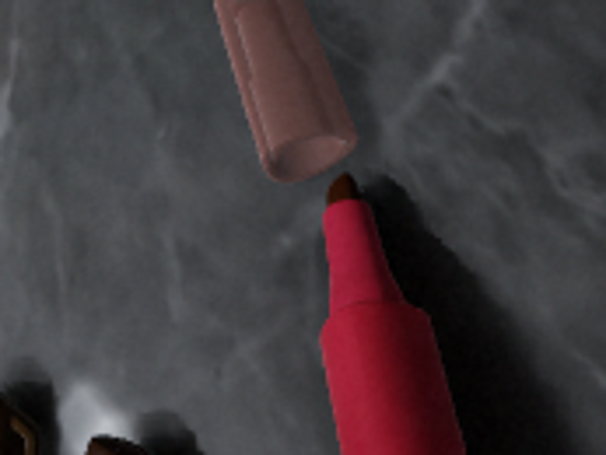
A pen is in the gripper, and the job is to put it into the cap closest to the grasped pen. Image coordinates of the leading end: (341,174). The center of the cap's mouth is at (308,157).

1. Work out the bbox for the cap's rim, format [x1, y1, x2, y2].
[275, 138, 341, 175]
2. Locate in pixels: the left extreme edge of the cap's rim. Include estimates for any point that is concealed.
(276,169)
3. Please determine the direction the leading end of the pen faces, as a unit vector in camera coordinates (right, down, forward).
[-0.22, -0.74, 0.64]
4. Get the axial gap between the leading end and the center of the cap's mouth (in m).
0.0042 m
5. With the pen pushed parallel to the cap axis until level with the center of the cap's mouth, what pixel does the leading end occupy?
(332,151)
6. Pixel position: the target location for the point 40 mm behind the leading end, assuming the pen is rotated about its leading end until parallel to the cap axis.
(438,420)
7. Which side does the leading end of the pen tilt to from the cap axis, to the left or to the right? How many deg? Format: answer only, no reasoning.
right, 7.4 degrees
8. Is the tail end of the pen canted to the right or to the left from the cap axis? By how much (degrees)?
left, 7.4 degrees
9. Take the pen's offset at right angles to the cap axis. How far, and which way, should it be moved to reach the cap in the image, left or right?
3.8 mm left
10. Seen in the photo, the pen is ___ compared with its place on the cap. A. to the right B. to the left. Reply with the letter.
A
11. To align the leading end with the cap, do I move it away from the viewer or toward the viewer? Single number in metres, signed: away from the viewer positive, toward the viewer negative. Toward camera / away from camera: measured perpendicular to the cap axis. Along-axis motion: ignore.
-0.0008
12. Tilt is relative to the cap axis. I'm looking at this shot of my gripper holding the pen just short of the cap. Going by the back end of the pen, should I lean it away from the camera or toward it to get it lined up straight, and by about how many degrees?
Away from the camera, 14.0°
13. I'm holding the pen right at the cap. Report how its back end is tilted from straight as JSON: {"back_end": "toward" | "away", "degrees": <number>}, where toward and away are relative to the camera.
{"back_end": "toward", "degrees": 14.0}
